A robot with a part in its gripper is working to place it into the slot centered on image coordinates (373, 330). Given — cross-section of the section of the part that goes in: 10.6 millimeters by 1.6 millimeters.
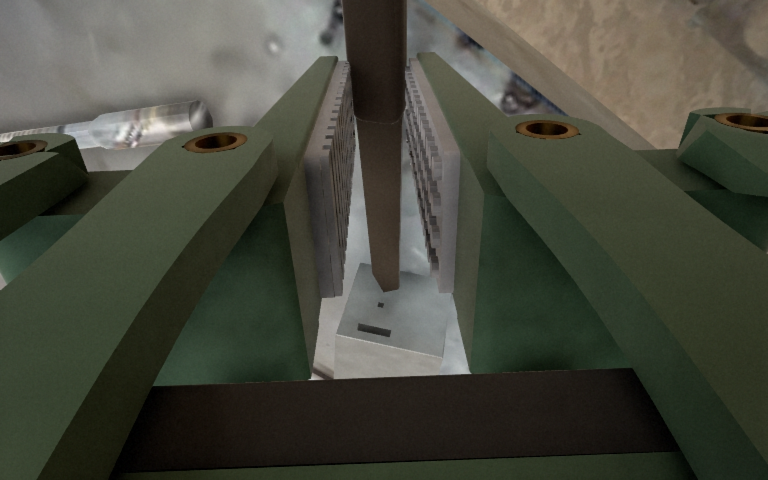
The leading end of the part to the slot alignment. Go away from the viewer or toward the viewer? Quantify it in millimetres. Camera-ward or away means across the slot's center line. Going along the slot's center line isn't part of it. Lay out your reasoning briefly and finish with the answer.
Leading end at [386, 291], slot at [373, 330]
Gap along the axis ≈ 2.7 mm
Pushed straight in, it lands at [385, 296]
Its miss has a component of 35.4 px away from the viewer
Scale that way ≈ 2.07 px/mm
Offset = 35.4 / 2.07 = 17.1 mm
Final answer: Toward, 17.1 mm

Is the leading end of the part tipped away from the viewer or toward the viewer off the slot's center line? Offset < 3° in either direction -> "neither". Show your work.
Leading end at [386, 291]
50 mm back along its center line: [381, 192]
If it were straight, that would be at [401, 184]
The difference has a component of 8.5 px toward the viewer
At about 1.86 px/mm, that's 8.5 / 1.86 = 4.6 mm
Its tail end leans asin(4.6 / 50) = 5° that way, so its leading end points away from the viewer
Final answer: Away

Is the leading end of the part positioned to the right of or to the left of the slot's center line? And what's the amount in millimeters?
Right, 2.6 mm

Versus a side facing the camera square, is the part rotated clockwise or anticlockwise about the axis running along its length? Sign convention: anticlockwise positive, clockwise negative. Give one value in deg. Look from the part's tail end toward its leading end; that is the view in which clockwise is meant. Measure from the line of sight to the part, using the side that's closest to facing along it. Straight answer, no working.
-19

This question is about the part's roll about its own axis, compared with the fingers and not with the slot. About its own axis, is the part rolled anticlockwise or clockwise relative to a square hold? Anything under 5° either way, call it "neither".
Clockwise

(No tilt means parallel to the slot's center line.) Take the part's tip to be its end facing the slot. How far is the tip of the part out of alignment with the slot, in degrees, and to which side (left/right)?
6 degrees, right

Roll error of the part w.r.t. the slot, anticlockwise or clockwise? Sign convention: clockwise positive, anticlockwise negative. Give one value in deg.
6

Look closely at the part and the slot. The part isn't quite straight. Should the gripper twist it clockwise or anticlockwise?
anticlockwise

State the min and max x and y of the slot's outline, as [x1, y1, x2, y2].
[356, 323, 391, 337]

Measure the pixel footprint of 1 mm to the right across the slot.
2.8

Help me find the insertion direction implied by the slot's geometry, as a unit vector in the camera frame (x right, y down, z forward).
[-0.09, 0.74, 0.66]

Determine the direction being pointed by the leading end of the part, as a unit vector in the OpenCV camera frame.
[0.03, 0.69, 0.72]
